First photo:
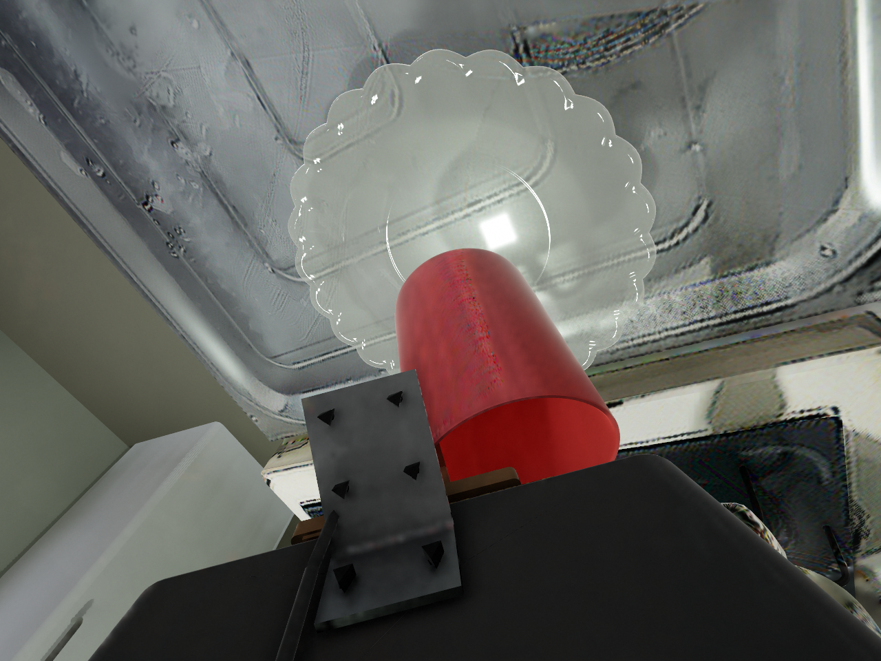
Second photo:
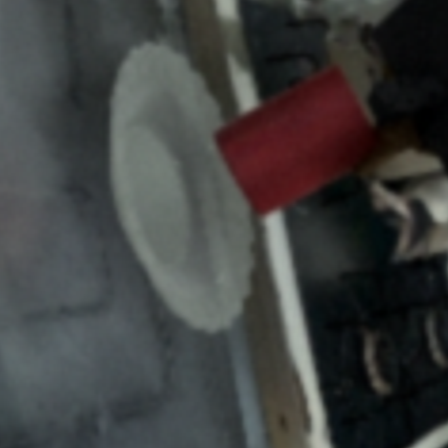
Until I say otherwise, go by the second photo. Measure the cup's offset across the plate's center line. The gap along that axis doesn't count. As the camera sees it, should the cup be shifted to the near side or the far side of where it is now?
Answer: the near side
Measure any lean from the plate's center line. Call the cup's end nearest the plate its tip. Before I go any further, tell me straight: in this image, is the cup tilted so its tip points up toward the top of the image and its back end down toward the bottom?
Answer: No
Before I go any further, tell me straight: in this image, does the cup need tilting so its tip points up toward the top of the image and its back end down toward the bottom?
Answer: Yes
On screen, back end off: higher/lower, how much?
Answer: Higher, 16°
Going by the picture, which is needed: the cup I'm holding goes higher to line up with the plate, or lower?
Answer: lower
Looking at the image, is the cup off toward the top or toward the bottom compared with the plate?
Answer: It's off toward the top of the image.
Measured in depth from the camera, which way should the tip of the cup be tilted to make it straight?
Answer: Away from the camera
